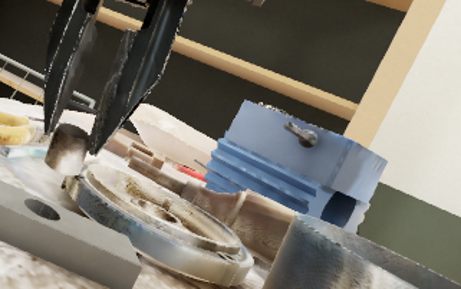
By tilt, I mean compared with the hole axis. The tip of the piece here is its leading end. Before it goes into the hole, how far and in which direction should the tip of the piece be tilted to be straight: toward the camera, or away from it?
10° toward the camera
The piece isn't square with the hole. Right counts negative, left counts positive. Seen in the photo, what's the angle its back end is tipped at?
5°
